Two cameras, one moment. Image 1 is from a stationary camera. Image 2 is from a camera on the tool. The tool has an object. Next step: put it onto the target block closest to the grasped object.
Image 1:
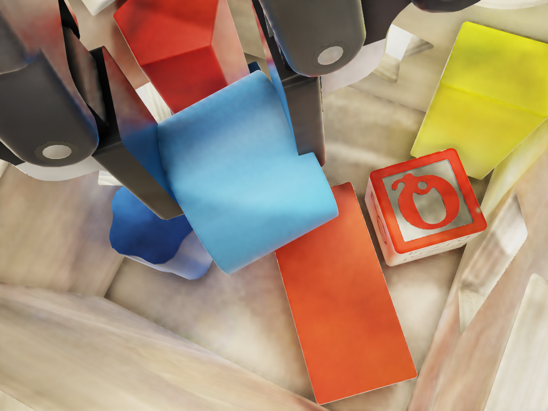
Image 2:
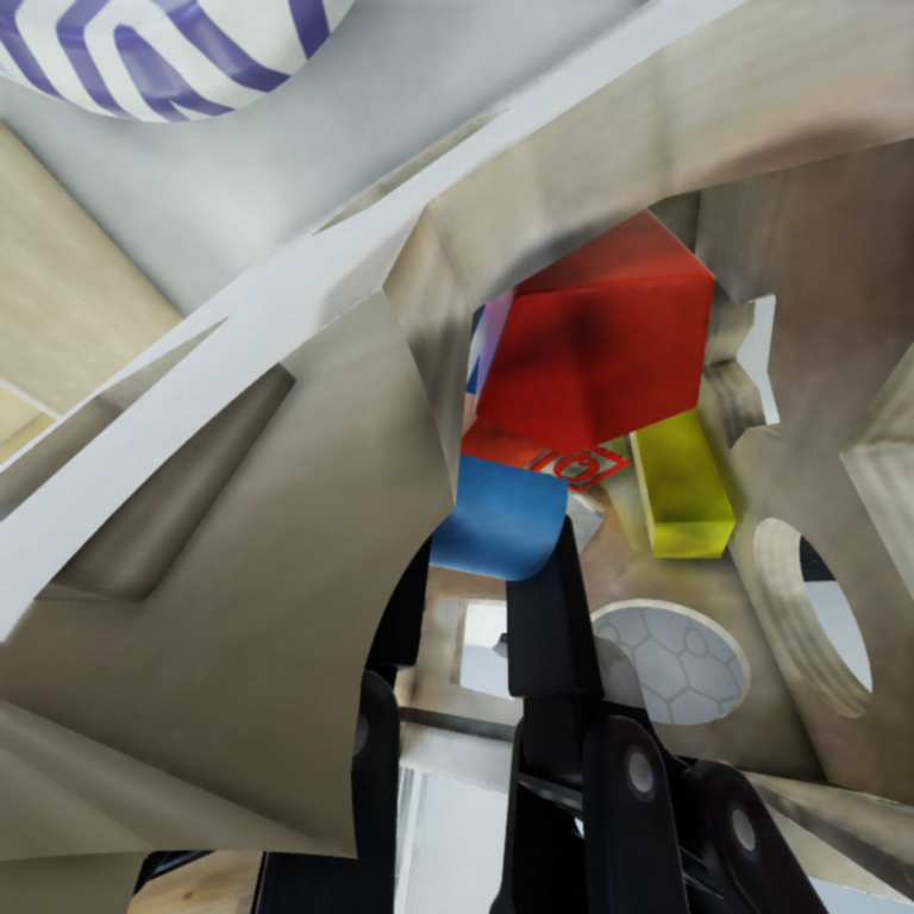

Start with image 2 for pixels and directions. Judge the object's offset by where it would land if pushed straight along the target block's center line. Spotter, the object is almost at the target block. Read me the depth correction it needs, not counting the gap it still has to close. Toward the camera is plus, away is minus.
-33.0 mm
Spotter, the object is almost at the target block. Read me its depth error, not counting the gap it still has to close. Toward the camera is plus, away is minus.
+33.0 mm
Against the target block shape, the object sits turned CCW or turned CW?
CCW
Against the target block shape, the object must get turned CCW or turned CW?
CW
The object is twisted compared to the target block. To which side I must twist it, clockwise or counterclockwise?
Clockwise
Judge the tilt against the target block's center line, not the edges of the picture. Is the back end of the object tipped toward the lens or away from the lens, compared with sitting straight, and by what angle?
Away from the lens, 4°
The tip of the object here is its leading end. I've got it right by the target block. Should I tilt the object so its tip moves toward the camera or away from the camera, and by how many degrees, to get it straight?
Tip away from the camera, 4°
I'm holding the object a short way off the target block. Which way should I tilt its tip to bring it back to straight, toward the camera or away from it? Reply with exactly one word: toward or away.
away
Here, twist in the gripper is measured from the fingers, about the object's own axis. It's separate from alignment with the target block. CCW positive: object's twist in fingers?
+11°
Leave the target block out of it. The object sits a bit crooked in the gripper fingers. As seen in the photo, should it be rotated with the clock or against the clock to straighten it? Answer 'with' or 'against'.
with
